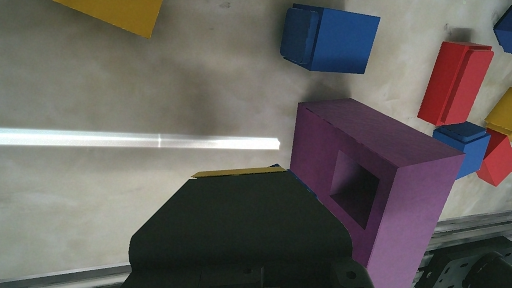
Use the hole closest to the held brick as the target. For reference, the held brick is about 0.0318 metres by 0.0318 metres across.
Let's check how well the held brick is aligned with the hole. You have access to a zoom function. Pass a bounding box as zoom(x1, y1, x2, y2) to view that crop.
zoom(240, 80, 410, 250)
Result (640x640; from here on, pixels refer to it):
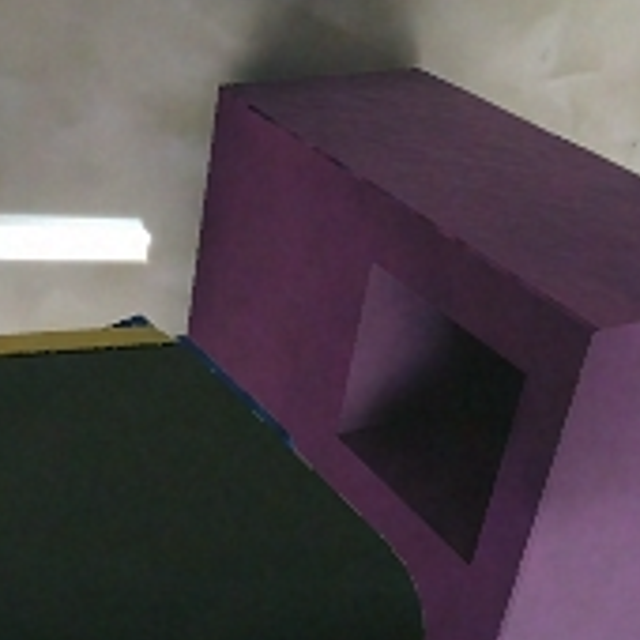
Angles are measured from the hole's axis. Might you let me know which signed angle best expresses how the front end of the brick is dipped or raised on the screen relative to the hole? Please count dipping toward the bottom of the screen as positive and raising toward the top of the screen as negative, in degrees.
-10°
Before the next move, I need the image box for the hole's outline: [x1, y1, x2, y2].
[336, 261, 526, 567]
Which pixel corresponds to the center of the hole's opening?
[419, 408]
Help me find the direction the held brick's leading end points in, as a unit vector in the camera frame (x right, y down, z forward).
[0.86, -0.28, 0.42]
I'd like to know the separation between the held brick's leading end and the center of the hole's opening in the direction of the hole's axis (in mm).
30 mm
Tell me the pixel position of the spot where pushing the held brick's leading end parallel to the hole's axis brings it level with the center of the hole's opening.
[399, 411]
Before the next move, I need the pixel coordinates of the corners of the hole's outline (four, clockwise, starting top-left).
[372, 261], [526, 374], [470, 567], [336, 436]
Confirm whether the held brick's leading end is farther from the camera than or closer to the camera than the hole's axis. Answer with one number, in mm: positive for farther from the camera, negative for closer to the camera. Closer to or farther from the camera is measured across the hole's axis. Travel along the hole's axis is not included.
+5
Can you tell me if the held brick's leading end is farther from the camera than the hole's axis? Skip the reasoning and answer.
yes
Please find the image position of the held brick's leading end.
[226, 450]
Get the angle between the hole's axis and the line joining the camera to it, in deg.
52°
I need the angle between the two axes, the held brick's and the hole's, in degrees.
10°
